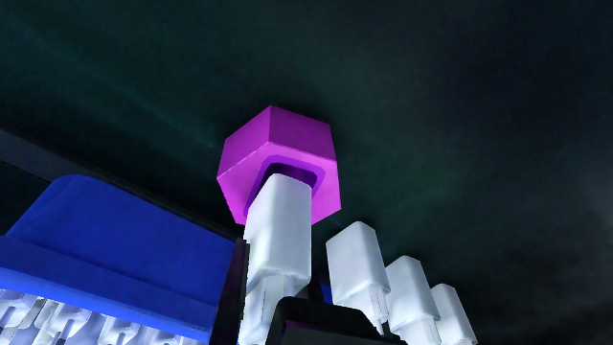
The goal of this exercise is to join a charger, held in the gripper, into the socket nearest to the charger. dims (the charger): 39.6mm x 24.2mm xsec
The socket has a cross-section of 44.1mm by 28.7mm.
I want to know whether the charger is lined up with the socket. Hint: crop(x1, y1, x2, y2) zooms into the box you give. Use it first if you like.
crop(120, 45, 420, 345)
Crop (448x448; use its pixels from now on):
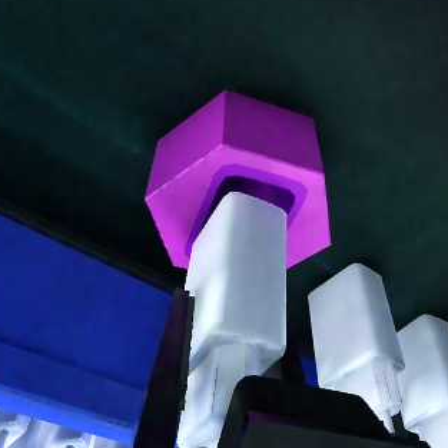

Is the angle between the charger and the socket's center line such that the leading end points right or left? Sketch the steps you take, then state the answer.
Leading end at x=237, y=230
50 mm back along its center line: x=224, y=355
If it were straight, that would be at x=235, y=350
The difference has a component of 11.5 px left
At about 3.37 px/mm, that's 11.5 / 3.37 = 3.4 mm
Its tail end leans asin(3.4 / 50) = 4° that way, so its leading end points right
Answer: right

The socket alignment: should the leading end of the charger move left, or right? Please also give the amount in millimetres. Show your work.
Leading end at x=237, y=230, socket at x=243, y=224
Gap along the axis ≈ 3.6 mm
Pushed straight in, it lands at x=237, y=223
Its miss has a component of 5.3 px left
Scale that way ≈ 2.63 px/mm
Offset = 5.3 / 2.63 = 2.0 mm
Answer: right, 2.0 mm

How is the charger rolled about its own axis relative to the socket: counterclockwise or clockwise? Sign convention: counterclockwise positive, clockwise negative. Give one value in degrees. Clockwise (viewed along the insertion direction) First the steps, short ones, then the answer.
Across its leading end, its midline runs from x=207, y=219 to x=266, y=241
Matched to the socket, that would run from x=206, y=221 to x=267, y=239
So it's rolled about 6° clockwise
Answer: -6

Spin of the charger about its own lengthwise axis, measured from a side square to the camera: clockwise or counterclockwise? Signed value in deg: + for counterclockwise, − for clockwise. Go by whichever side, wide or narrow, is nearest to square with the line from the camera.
-21

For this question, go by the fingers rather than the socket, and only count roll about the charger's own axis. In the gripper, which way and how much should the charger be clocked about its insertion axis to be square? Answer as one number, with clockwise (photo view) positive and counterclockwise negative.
-8°

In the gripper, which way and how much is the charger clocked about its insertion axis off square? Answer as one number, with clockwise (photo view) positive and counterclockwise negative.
8°

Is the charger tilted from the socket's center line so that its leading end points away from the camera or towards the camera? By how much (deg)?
towards, 3°

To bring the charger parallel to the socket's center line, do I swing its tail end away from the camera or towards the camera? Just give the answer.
towards
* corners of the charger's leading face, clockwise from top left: x=230, y=185, x=291, y=209, x=244, y=268, x=188, y=249
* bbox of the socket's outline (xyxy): [190, 171, 300, 267]
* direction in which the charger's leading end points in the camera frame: [0.02, -0.69, 0.72]
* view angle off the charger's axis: 49°
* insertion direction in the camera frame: [-0.05, -0.65, 0.76]
